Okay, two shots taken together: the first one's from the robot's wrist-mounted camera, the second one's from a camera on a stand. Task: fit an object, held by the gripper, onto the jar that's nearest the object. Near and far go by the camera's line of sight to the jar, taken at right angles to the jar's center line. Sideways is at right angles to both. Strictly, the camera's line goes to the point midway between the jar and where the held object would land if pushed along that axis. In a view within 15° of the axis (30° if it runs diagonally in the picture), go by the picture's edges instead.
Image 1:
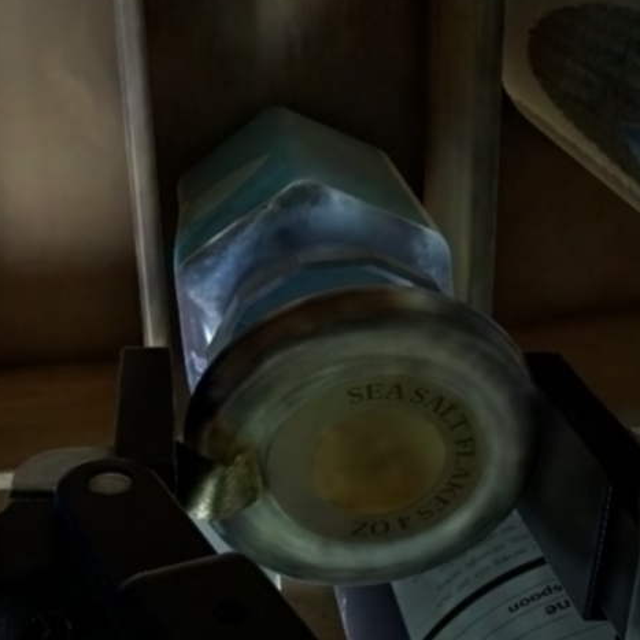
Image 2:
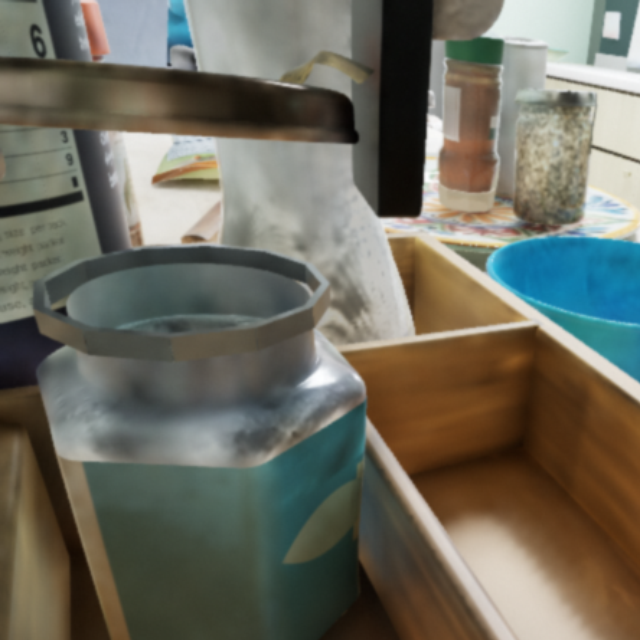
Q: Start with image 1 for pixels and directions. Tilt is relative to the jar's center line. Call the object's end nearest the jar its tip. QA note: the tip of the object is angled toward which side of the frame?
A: Right

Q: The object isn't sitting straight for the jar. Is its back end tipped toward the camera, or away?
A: Away

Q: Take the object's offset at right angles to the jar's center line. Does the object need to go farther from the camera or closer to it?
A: Farther from the camera, by 5.3 mm.
